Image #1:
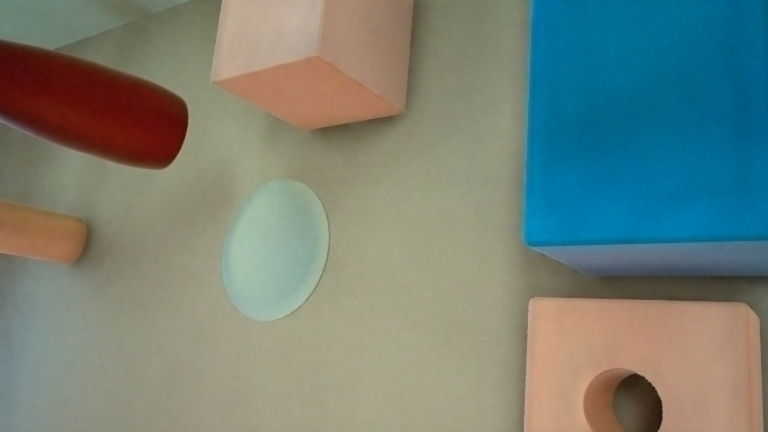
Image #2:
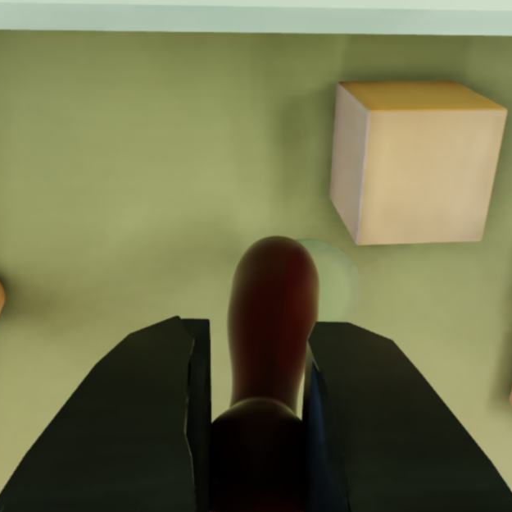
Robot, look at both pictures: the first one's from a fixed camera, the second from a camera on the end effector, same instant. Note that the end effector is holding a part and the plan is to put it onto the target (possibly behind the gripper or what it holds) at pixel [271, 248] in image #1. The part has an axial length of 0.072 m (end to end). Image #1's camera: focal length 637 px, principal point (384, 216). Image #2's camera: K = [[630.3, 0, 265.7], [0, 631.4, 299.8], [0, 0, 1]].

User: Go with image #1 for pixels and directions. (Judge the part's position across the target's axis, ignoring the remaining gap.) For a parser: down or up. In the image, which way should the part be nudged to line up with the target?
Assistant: down

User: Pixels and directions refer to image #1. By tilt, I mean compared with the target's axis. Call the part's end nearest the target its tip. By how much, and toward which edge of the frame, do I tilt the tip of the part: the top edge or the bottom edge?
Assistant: 2.8° toward the bottom edge

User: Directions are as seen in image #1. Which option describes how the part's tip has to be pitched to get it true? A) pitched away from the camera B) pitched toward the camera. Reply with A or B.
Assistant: A

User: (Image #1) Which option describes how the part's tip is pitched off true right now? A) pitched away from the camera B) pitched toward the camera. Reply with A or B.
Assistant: B

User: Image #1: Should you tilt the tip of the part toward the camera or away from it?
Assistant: away

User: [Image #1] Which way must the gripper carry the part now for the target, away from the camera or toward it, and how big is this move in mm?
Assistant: Toward the camera, 16.1 mm.

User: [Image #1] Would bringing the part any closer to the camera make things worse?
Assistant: No

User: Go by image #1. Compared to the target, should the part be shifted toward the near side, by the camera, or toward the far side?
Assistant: Toward the near side, 16.1 mm.
